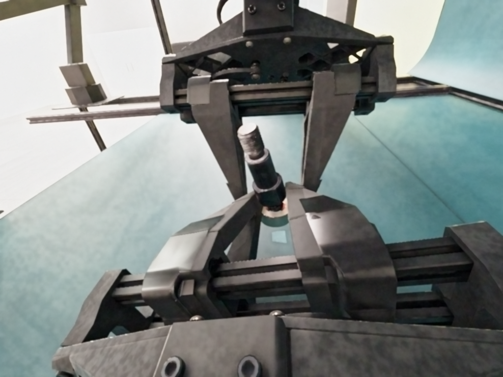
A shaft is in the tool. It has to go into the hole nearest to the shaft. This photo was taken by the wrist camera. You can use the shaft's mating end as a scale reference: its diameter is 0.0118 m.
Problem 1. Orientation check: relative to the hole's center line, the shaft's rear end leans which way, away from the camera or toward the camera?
Toward
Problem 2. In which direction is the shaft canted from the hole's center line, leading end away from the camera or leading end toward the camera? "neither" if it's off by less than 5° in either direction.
Away
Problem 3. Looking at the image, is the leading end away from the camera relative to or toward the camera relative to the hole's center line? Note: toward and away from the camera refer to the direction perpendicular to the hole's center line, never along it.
Toward
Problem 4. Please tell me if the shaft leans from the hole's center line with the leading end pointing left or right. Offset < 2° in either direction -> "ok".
Right
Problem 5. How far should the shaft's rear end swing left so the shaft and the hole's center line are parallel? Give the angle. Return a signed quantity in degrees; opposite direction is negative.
-12
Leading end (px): [275, 206]
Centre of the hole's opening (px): [275, 205]
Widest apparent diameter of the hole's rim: 21 px
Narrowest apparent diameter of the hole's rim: 13 px
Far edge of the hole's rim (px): [274, 199]
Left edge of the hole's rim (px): [264, 206]
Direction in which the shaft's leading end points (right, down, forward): [0.30, 0.67, 0.68]
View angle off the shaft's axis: 41°
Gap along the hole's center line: 2.3 mm
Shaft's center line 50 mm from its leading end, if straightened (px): [273, 141]
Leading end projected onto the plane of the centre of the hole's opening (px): [275, 209]
